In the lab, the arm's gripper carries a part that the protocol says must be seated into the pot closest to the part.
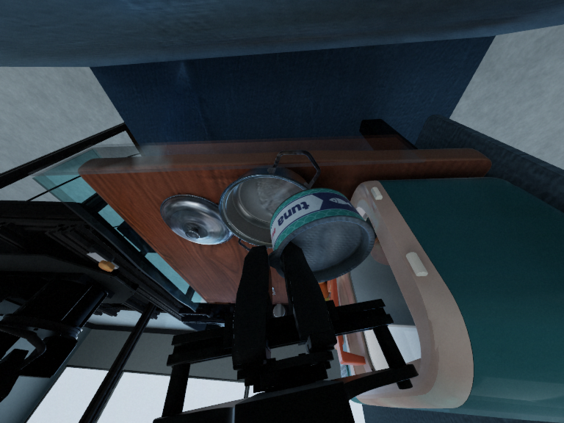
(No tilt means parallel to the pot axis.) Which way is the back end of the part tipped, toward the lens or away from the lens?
Toward the lens

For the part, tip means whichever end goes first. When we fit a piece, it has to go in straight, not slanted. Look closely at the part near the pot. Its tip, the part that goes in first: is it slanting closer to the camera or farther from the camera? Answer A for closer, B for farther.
B

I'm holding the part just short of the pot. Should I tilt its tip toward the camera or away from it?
Toward the camera.

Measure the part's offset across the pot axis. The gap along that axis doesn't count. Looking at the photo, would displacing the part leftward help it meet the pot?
Yes

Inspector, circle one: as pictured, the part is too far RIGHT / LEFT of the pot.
Right

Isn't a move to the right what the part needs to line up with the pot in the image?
No

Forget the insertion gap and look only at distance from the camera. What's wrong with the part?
Too close to the camera.

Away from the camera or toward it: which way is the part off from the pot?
toward

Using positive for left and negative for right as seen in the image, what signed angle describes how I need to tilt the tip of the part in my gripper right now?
-13°
